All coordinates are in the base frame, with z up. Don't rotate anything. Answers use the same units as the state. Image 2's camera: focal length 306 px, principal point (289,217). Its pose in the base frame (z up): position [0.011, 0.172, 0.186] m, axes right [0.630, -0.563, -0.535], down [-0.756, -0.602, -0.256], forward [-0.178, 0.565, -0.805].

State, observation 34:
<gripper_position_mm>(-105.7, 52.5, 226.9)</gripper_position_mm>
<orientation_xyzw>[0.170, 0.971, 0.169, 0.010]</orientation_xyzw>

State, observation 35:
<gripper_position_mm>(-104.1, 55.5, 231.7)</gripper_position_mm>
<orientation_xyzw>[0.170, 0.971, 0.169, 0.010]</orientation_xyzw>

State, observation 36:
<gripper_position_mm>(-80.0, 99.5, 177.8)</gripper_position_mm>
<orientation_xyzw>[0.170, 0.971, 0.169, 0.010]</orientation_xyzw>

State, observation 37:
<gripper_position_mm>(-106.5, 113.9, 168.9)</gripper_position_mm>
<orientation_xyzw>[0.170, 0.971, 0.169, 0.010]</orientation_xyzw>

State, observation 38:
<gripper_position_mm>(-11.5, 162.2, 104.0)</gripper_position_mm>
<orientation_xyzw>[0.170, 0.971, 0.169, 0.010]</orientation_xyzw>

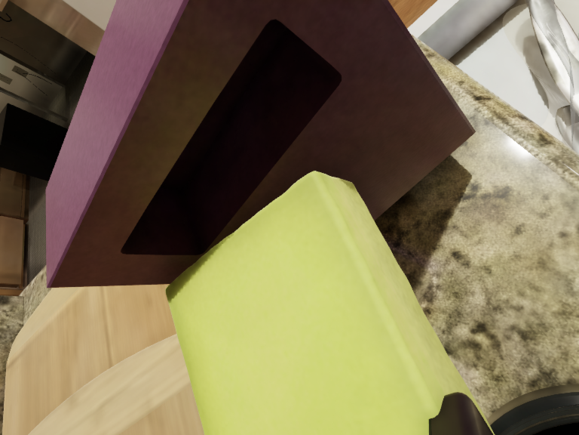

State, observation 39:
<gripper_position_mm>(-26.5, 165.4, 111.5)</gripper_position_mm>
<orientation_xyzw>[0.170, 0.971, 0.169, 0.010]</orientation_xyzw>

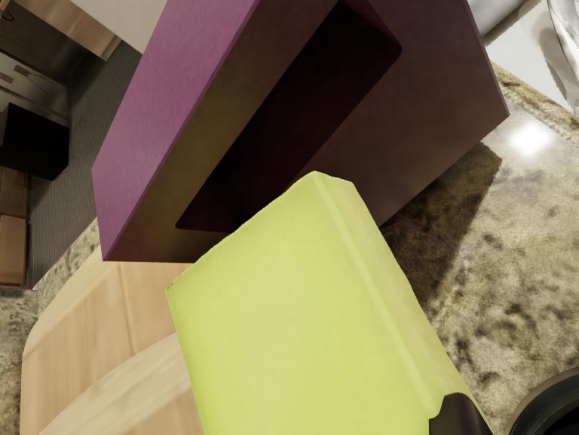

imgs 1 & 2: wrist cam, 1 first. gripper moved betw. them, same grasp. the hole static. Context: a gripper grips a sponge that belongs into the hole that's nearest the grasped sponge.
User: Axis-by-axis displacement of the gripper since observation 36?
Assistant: (53.5, 65.9, -66.3)
